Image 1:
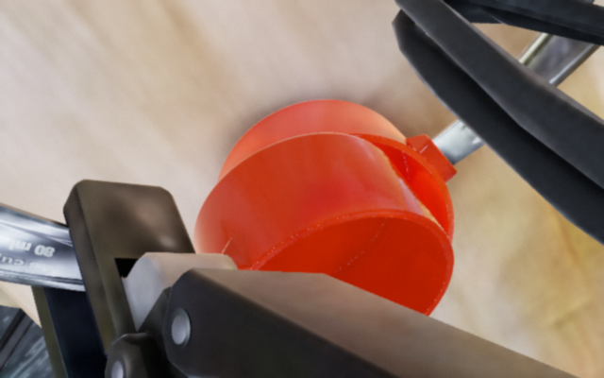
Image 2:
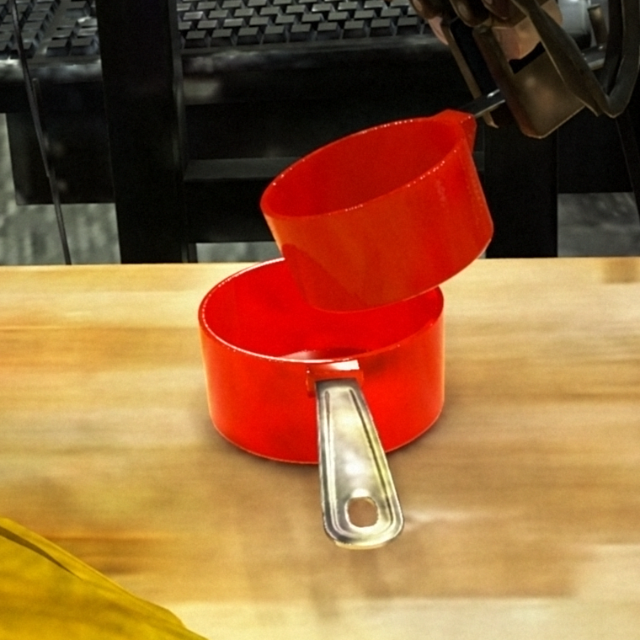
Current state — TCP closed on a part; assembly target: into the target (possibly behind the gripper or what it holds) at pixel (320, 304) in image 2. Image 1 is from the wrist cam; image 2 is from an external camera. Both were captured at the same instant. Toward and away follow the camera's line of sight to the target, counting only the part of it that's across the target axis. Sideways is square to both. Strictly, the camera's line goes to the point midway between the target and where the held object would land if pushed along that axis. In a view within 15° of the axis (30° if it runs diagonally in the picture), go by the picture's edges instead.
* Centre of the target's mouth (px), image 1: (341, 245)
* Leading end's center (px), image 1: (297, 216)
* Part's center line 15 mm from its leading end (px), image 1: (315, 254)
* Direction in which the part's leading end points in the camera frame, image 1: [-0.32, -0.65, 0.69]
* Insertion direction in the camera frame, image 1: [-0.21, -0.44, 0.87]
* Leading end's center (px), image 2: (398, 263)
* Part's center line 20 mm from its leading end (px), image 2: (375, 204)
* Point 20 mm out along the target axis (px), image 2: (316, 243)
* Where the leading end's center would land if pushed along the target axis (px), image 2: (399, 295)
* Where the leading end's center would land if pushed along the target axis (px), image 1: (290, 199)
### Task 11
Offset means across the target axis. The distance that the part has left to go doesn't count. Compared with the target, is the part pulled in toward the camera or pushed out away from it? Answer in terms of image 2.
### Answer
Pushed out
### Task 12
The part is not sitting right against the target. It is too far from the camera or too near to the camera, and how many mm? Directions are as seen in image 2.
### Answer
Too far from the camera, by 3 mm.
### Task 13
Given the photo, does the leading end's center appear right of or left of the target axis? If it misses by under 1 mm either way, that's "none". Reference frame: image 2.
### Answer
Right
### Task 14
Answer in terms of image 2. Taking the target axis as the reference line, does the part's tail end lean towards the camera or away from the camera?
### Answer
Away
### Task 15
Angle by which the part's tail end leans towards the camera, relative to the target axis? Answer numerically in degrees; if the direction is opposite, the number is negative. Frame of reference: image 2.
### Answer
-3
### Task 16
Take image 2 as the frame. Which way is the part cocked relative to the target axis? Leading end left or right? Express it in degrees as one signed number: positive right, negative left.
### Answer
17
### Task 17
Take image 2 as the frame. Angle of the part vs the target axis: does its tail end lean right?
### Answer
No
